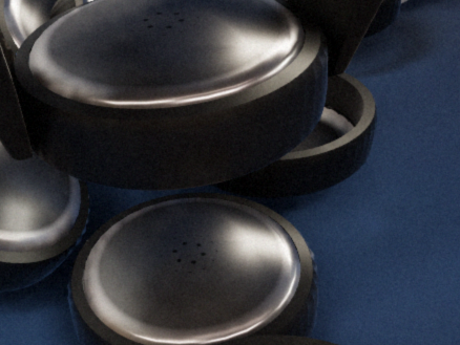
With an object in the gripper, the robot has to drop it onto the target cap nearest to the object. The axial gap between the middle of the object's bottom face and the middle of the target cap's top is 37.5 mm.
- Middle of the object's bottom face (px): (171, 101)
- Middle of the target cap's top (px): (188, 252)
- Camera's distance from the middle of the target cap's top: 14.7 cm
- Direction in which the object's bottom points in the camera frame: [0.09, 0.78, 0.61]
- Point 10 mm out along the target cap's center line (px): (185, 218)
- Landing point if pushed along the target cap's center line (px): (187, 246)
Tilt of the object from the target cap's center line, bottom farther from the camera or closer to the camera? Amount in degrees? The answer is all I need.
0.7 degrees farther
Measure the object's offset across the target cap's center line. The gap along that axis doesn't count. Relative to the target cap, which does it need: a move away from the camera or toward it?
toward
